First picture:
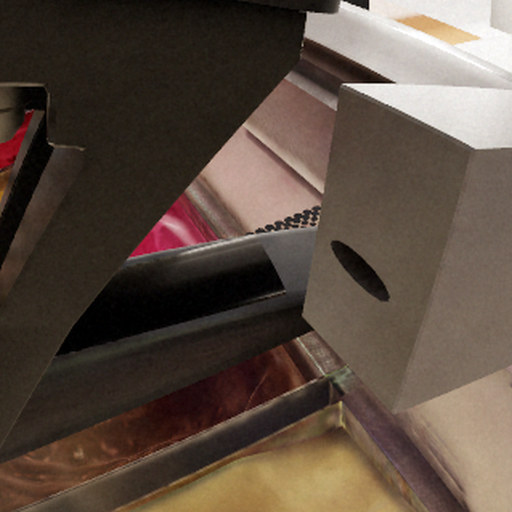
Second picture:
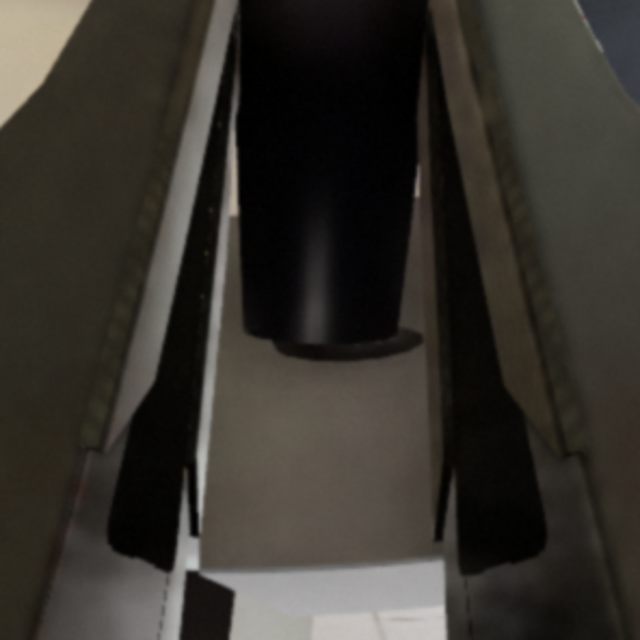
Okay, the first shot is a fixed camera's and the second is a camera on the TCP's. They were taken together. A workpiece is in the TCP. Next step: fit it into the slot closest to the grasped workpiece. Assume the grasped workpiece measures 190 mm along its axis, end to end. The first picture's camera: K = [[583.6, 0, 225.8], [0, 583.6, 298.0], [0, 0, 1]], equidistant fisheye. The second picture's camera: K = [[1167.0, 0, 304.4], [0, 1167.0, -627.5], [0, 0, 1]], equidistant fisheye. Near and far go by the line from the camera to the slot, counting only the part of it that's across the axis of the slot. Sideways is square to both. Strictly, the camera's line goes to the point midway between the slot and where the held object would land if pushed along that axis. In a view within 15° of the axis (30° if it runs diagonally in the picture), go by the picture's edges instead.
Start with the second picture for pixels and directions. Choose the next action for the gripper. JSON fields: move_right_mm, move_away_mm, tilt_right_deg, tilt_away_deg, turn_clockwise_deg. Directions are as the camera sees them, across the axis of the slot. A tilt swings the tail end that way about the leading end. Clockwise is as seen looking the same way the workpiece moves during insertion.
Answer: {"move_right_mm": 2.2, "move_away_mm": 5.0, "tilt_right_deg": -14, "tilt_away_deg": -7, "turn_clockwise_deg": 0}
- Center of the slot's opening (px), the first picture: [358, 269]
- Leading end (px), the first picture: [268, 262]
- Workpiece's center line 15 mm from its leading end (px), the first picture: [179, 285]
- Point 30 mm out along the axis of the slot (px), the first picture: [210, 301]
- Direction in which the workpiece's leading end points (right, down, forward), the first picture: [0.96, -0.25, 0.14]
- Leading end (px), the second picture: [320, 333]
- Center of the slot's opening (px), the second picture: [346, 342]
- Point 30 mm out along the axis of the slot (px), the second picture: [306, 259]
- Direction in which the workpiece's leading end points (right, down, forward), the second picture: [-0.01, 0.98, 0.21]
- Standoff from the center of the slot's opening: 20.1 mm
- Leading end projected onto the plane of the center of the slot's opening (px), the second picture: [346, 381]
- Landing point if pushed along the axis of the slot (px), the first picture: [365, 244]
